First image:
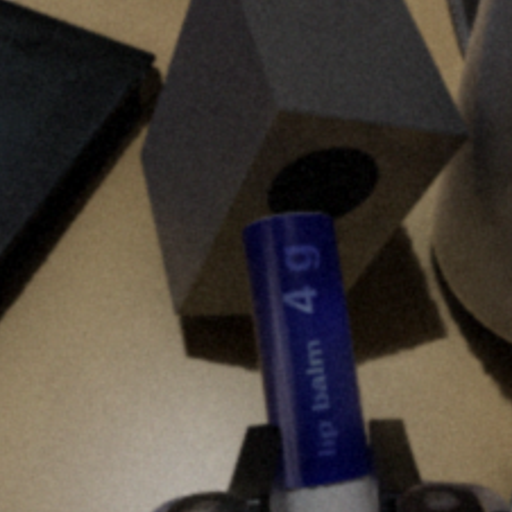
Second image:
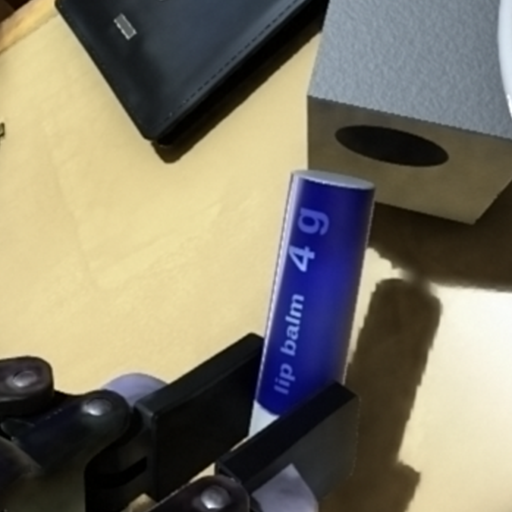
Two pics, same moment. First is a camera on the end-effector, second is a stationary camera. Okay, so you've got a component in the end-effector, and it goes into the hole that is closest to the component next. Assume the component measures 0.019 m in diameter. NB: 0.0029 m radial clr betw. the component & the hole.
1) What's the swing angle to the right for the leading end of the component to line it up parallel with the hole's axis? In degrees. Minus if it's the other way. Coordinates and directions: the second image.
3
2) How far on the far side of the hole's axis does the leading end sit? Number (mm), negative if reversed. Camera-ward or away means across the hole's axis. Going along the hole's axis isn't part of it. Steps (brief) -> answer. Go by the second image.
The second image: leading end at [333, 177], hole at [390, 146]
The first image: leading end at [287, 224], hole at [323, 188]
Let g be the gap along the axis, d the offset away from the second image's camera, and s the offset to the right in the second image
s ≈ -10.5 mm
In the second image it looks 9.3 mm out along the axis: 0.95 g + 0.31 d + 0.01 s = 9.3
In the first image it looks -9.5 mm across the axis (right is positive): -0.61 d + 0.79 s = -9.5
Solving: g = 9.3 mm, d = 2.0 mm
Final answer: 2.0
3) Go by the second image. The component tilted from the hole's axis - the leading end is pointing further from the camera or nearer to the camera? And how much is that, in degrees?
Nearer, 22°
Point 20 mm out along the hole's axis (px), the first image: [350, 263]
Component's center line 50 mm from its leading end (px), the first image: [323, 469]
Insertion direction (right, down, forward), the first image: [-0.28, -0.85, 0.44]
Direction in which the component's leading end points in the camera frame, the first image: [-0.15, -0.98, 0.11]
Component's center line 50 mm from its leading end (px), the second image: [297, 395]
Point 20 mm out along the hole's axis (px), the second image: [372, 233]
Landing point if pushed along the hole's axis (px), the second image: [342, 138]
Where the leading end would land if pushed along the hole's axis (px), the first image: [276, 190]
